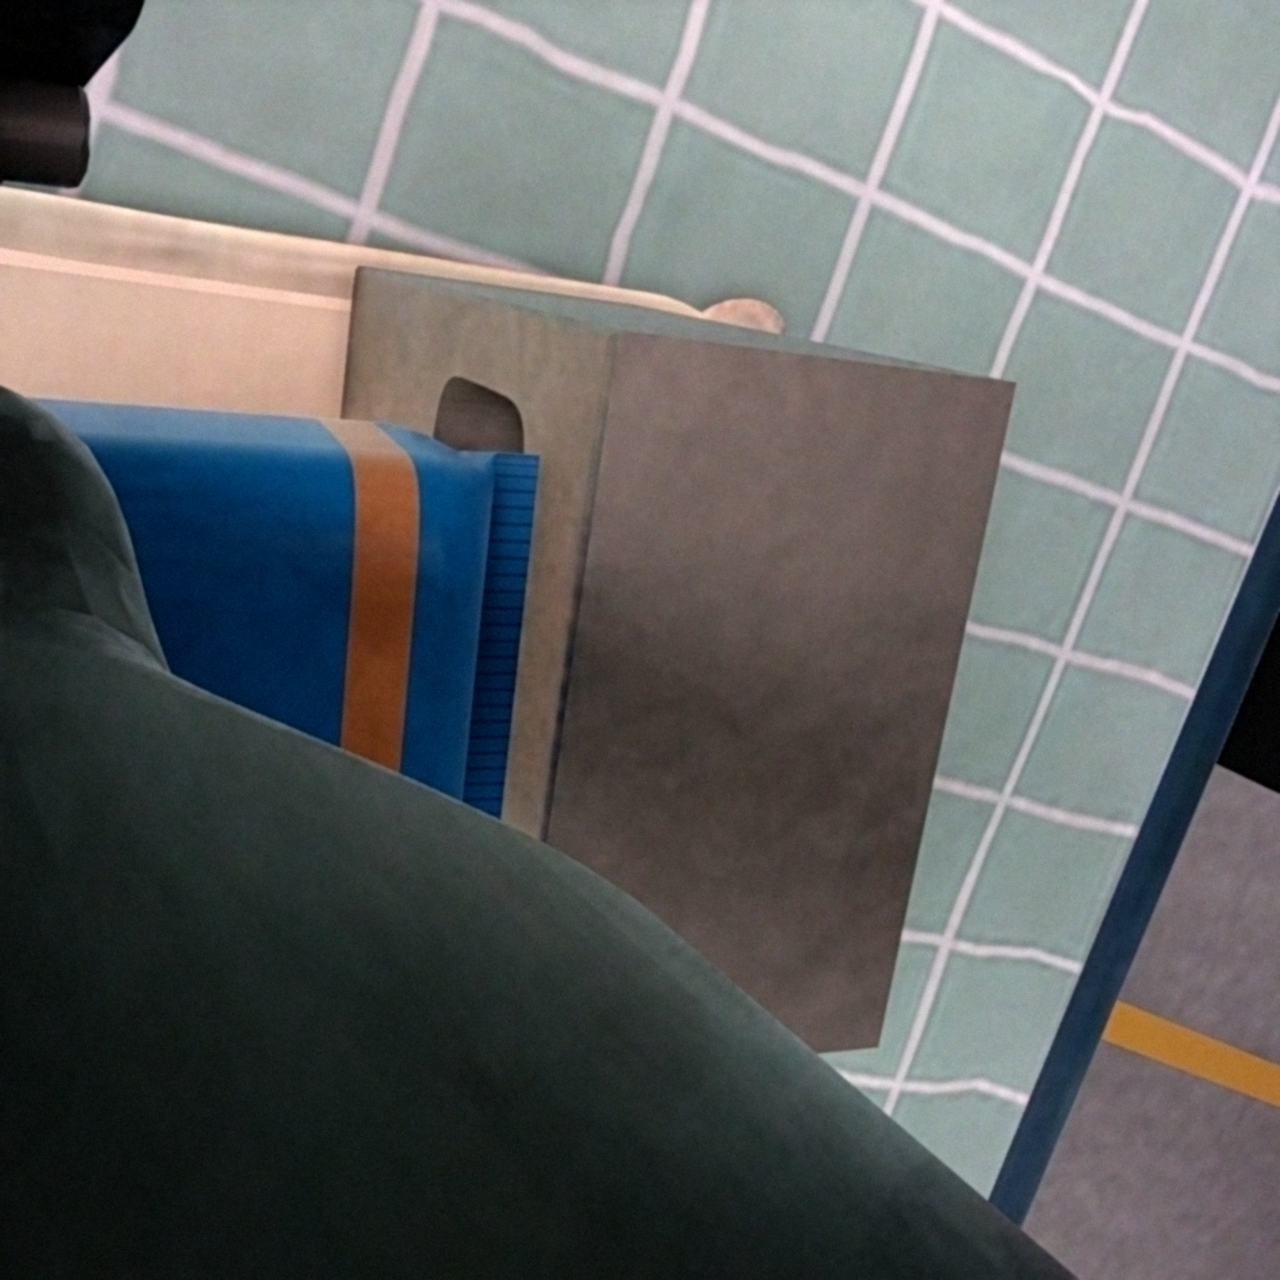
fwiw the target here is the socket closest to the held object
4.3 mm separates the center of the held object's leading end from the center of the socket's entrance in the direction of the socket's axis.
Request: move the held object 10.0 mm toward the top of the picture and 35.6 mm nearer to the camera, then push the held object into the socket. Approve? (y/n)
No. That move goes the wrong way. Swing the held object's tail end 3.4° nearer to the camera, pivoting on its leading end. Shift the held object 10.0 mm toward the top of the picture and 35.6 mm further from the camera. Then push it straight in.
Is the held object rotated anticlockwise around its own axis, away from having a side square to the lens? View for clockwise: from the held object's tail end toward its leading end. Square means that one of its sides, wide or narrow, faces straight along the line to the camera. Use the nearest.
no
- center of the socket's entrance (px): [457, 591]
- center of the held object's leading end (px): [515, 672]
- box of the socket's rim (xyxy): [398, 367, 533, 838]
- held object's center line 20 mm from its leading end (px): [342, 670]
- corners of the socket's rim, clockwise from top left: [439, 367], [533, 406], [477, 838], [398, 736]
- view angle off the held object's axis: 72.9°
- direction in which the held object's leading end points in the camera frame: [0.93, 0.02, 0.37]
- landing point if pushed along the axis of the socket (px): [550, 673]
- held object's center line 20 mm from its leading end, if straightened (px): [345, 668]
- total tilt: 3.5°
